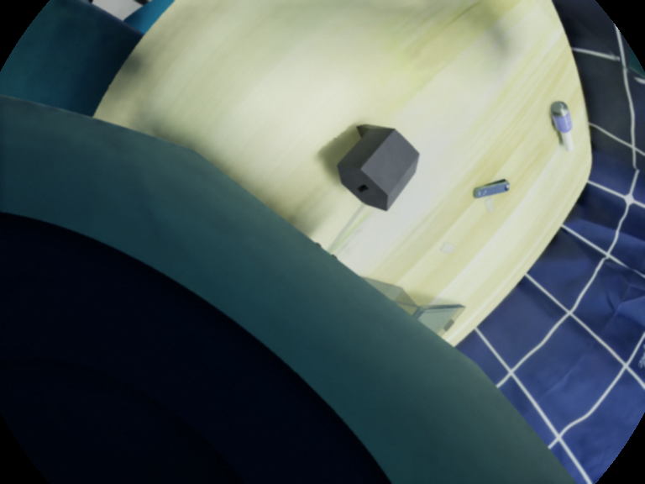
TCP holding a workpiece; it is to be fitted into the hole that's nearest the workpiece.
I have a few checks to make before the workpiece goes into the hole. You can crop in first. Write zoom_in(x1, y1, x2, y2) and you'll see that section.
zoom_in(300, 180, 410, 290)
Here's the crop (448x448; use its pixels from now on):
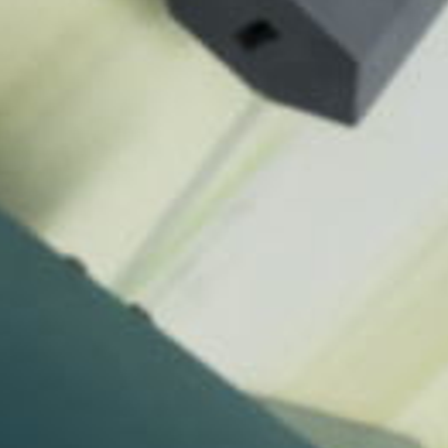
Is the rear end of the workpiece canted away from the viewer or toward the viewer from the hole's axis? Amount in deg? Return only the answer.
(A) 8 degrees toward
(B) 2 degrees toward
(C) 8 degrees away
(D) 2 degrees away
C
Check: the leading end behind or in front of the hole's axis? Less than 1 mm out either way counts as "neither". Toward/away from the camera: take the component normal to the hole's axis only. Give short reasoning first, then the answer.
Leading end at (259, 100), hole at (255, 35)
Gap along the axis ≈ 8.1 mm
Pushed straight in, it lands at (289, 63)
Its miss has a component of 0.1 px away from the viewer
Scale that way ≈ 2.46 px/mm
Offset = 0.1 / 2.46 = 0.0 mm
Answer: neither
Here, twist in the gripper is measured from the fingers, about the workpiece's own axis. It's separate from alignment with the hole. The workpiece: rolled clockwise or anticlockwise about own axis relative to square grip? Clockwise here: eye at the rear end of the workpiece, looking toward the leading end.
anticlockwise
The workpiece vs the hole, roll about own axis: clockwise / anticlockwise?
anticlockwise
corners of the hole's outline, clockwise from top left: (230, 35), (262, 17), (281, 35), (248, 52)
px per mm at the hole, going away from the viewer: 2.5
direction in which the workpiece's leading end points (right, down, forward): [0.61, -0.79, 0.00]
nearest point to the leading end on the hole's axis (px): (224, 72)
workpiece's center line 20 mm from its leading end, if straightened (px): (181, 198)
